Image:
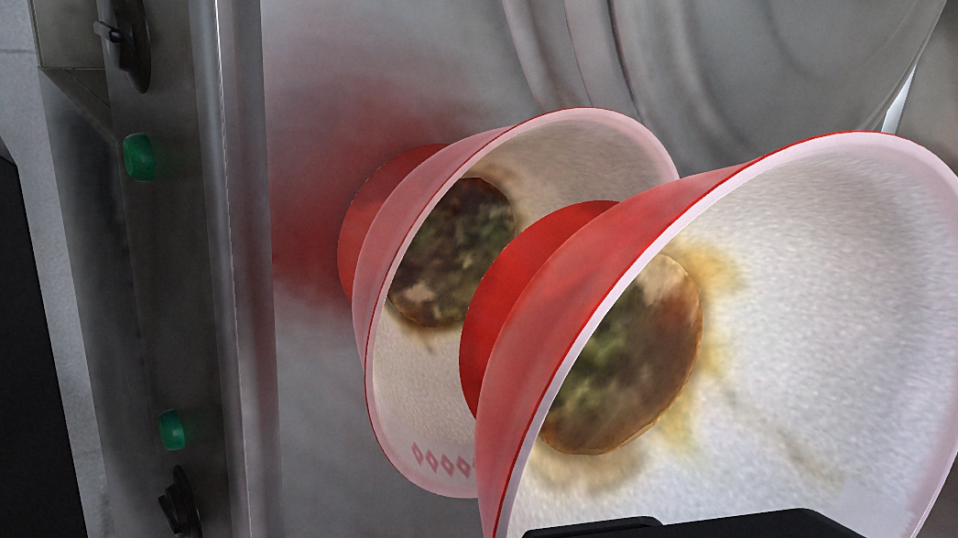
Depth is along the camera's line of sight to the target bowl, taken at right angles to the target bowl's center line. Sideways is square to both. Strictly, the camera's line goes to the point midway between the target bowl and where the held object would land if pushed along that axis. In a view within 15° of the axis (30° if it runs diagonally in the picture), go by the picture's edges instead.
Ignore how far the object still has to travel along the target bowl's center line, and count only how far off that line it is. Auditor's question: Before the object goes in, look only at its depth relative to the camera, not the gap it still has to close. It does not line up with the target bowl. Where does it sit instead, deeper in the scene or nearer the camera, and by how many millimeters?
Nearer the camera, 17 mm
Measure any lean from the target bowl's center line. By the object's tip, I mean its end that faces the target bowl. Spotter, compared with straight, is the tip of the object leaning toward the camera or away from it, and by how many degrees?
Away from the camera, 12°
